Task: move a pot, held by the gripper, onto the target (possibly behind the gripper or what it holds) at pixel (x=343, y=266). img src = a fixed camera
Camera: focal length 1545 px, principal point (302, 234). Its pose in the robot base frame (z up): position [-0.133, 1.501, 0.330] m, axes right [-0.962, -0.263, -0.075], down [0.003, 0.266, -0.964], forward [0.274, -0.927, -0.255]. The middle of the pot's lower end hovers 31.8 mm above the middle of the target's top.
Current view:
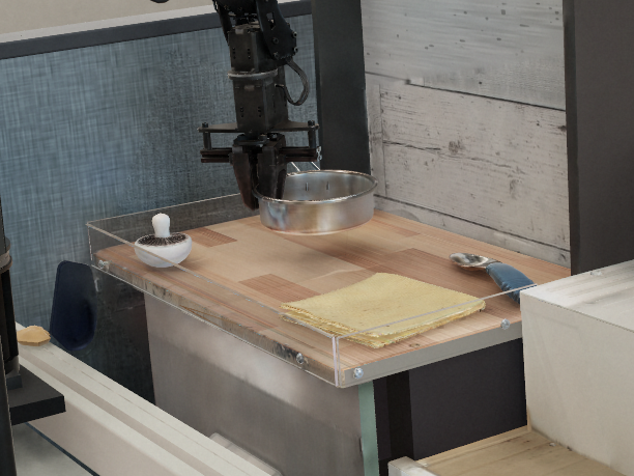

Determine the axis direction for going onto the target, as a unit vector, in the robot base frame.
[0.00, 0.00, -1.00]
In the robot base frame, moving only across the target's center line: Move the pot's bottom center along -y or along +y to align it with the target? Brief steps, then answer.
Move right ≈ 18.1 mm, along [-0.96, -0.27, 0.00]
Move farther from the camera ≈ -22.2 mm, along [0.27, -0.96, 0.00]
y: 18.1 × -0.27 + -22.2 × -0.96 = 16.4 mm
=> +y
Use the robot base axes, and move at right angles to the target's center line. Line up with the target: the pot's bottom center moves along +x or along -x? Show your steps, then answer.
Move right ≈ 18.1 mm, along [-0.96, -0.27, 0.00]
Move farther from the camera ≈ -22.2 mm, along [0.27, -0.96, 0.00]
x: 18.1 × -0.96 + -22.2 × 0.27 = -23.4 mm
=> -x
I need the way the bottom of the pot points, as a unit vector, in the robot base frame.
[0.02, -0.02, -1.00]
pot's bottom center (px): (317, 220)
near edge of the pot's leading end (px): (317, 236)
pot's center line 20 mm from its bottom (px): (315, 196)
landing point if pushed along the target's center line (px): (320, 260)
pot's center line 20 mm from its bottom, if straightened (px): (315, 196)
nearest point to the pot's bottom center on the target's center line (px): (341, 226)
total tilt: 1 degree
